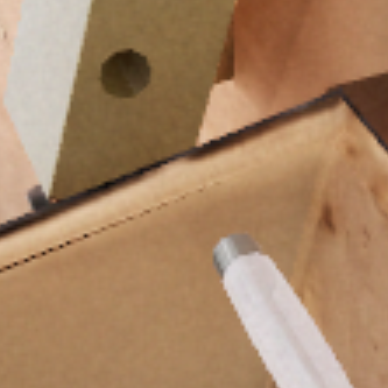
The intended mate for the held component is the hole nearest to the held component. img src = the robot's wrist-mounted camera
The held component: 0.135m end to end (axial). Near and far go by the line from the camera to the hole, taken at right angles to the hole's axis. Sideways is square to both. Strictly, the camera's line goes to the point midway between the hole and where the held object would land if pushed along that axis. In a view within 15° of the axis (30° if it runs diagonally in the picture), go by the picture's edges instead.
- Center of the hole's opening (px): (125, 74)
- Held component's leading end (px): (233, 251)
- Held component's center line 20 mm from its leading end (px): (274, 318)
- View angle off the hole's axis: 30°
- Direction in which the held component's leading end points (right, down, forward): [-0.40, -0.66, 0.63]
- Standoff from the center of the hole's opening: 71 mm
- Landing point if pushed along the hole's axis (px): (130, 76)
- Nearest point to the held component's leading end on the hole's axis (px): (228, 249)

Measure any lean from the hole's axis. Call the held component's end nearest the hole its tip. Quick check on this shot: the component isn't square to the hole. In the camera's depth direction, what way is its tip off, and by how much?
Toward the camera, 4°

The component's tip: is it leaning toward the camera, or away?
toward

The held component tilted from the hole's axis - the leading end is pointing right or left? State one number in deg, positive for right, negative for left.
0

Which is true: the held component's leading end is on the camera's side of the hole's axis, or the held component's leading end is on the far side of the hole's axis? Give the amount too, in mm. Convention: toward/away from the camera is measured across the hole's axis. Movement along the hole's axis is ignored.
1 mm to the far side
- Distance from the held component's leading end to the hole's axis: 1 mm
